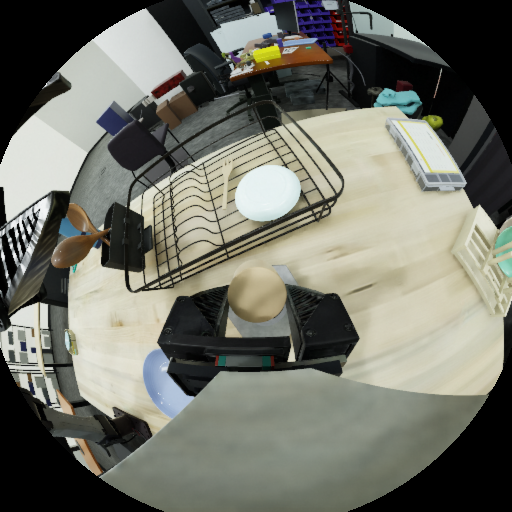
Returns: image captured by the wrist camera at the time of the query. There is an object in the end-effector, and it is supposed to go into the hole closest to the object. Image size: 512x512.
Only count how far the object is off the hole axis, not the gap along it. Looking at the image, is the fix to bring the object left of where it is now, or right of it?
The fix is to bring it right.
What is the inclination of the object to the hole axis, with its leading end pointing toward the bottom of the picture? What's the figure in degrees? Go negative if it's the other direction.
-8.5
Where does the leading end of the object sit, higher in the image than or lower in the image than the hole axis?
Higher
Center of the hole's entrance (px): (265, 304)
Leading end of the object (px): (255, 282)
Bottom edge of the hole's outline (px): (265, 326)
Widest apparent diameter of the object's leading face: 46 px
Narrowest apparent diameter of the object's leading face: 44 px
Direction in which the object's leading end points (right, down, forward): [-0.03, -0.11, 0.99]
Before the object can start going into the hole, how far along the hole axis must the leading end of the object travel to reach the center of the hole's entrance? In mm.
Unclear from nearly end-on: about 9 to 36 mm. A side view would settle it.
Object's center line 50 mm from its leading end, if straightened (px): (256, 287)
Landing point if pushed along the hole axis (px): (255, 281)
